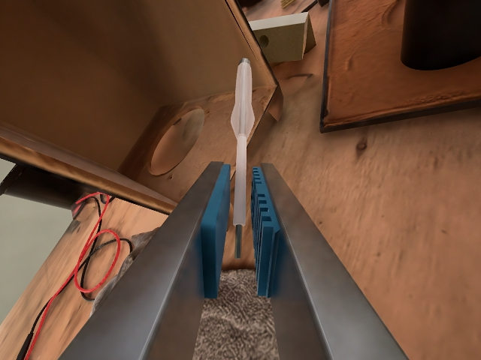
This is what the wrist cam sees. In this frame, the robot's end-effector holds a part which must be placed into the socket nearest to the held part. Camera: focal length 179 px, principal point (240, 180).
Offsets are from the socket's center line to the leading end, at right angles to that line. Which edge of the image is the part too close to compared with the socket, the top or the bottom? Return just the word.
top
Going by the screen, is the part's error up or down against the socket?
The error is up on the screen.
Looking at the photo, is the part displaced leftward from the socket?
No
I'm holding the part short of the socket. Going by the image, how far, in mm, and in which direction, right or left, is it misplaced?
3.9 mm, right
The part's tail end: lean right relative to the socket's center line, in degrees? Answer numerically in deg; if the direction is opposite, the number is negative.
15.4
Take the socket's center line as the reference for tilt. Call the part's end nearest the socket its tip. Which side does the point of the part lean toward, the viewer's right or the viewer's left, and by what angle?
The viewer's left, 15.4°
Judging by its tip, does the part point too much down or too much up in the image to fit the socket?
up
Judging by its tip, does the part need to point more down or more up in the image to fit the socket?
down
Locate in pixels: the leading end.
(244, 64)
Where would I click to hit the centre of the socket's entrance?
(263, 41)
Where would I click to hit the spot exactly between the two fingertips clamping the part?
(241, 186)
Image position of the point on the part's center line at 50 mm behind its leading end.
(243, 106)
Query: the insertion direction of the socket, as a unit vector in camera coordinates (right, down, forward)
[0.29, -0.76, 0.58]
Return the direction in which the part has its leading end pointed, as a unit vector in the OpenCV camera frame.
[0.03, -0.85, 0.53]
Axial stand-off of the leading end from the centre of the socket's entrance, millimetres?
Unclear from this far: roughly 82 to 108 mm. A closer look would settle it.
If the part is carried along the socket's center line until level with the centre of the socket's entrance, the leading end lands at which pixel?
(268, 31)
